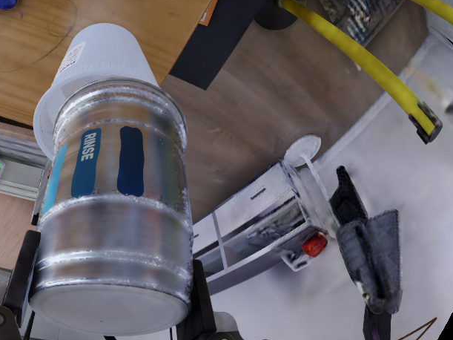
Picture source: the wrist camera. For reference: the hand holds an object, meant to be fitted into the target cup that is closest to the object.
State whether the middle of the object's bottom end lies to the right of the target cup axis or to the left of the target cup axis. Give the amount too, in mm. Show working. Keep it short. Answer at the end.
Leading end at [119, 139], target cup at [105, 133]
Gap along the axis ≈ 23.3 mm
Pushed straight in, it lands at [118, 119]
Its miss has a component of 14.1 px right
Scale that way ≈ 1.28 px/mm
Offset = 14.1 / 1.28 = 11.0 mm
So: 11.0 mm right
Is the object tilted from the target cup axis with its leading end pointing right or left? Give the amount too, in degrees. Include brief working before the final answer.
Leading end at [119, 139]
50 mm back along its center line: [117, 191]
If it were straight, that would be at [122, 198]
The difference has a component of 5.1 px left
At about 1.75 px/mm, that's 5.1 / 1.75 = 2.9 mm
Its tail end leans asin(2.9 / 50) = 3° that way, so its leading end points right
So: 3 degrees right
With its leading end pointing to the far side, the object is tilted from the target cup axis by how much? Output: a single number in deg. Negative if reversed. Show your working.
If it were straight, the object would be seen about 43° from end-on
It's seen about 35° from end-on
Its tail end leans 43 - 35 = 8° to the near side, so its leading end points to the far side
So: +8
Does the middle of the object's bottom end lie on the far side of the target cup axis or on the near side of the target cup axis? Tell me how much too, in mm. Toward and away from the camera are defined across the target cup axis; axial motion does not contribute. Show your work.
Leading end at [119, 139], target cup at [105, 133]
Gap along the axis ≈ 23.3 mm
Pushed straight in, it lands at [118, 119]
Its miss has a component of 14.4 px to the near side
Scale that way ≈ 0.97 px/mm
Offset = 14.4 / 0.97 = 14.8 mm
So: 14.8 mm to the near side
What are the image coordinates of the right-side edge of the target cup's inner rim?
[173, 131]
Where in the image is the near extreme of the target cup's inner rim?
[101, 73]
